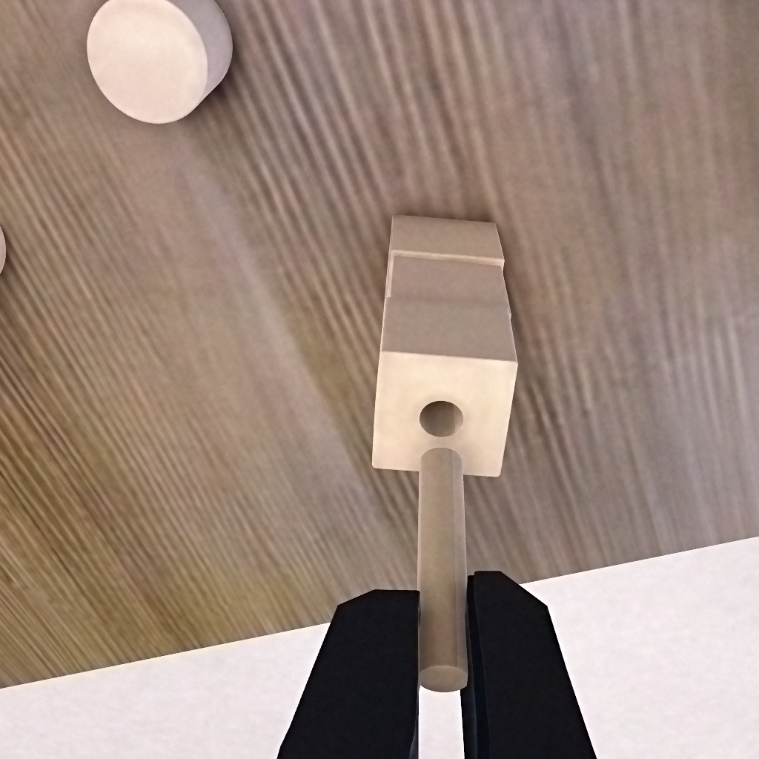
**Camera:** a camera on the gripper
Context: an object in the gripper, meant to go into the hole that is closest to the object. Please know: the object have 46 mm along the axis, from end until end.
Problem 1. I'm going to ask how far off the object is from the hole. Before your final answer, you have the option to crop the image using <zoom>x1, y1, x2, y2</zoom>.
<zoom>290, 390, 560, 660</zoom>
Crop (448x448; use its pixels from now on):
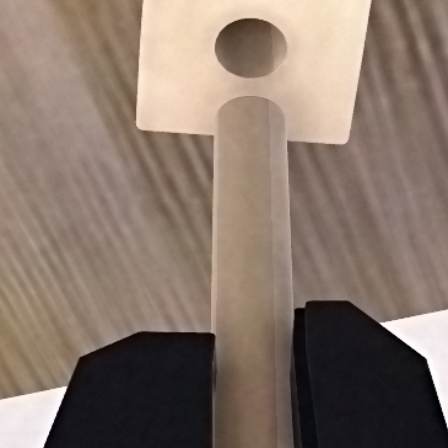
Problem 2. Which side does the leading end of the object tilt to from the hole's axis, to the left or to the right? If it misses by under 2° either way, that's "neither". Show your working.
Leading end at [250, 118]
30 mm back along its center line: [252, 332]
If it were straight, that would be at [256, 299]
The difference has a component of 5.5 px to the left
At about 9.77 px/mm, that's 5.5 / 9.77 = 0.6 mm
Its tail end leans asin(0.6 / 30) = 1° that way, so its leading end points to the right
Answer: neither
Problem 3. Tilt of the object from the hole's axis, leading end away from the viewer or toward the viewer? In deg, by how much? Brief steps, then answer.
If it were straight, the object would be seen about 37° from end-on
It's seen about 47° from end-on
Its tail end leans 47 - 37 = 10° away from the viewer, so its leading end points toward the viewer
Answer: 10° toward
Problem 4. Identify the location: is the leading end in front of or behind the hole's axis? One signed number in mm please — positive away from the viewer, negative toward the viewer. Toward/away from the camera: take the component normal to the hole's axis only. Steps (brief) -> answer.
Leading end at [250, 118], hole at [250, 49]
Gap along the axis ≈ 15.2 mm
Pushed straight in, it lands at [247, 47]
Its miss has a component of 1.8 px toward the viewer
Scale that way ≈ 6.37 px/mm
Offset = 1.8 / 6.37 = 0.3 mm
Answer: -0.3
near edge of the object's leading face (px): [249, 93]
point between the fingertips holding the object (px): [251, 382]
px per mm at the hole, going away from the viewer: 6.4
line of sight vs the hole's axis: 34°
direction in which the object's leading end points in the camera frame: [0.05, -0.66, 0.75]
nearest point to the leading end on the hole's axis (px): [253, 120]
